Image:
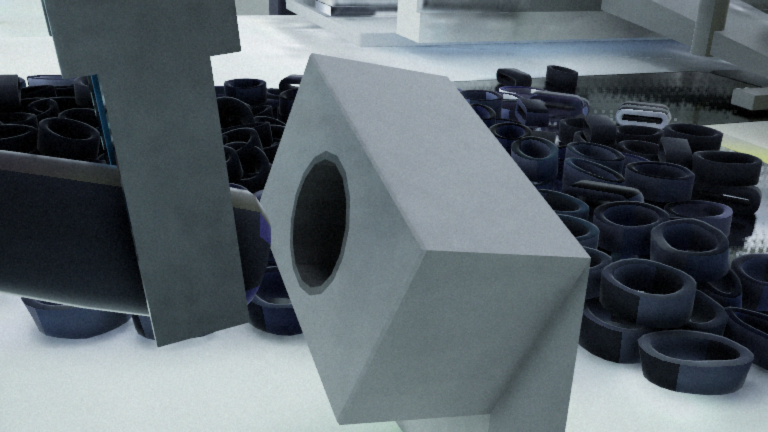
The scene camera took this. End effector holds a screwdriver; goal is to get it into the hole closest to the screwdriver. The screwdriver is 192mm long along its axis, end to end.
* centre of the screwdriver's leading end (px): [250, 259]
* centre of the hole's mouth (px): [317, 223]
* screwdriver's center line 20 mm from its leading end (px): [155, 243]
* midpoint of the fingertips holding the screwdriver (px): [182, 283]
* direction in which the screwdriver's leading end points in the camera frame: [0.84, 0.18, 0.52]
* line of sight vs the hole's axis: 65°
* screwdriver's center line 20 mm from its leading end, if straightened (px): [152, 255]
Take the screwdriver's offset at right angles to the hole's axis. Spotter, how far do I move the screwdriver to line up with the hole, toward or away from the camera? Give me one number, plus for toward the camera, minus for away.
-16 mm
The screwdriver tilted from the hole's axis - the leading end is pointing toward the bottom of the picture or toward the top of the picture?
down
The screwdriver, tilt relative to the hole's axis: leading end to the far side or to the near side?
far side
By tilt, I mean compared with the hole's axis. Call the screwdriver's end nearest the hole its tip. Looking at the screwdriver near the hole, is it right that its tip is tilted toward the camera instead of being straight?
No
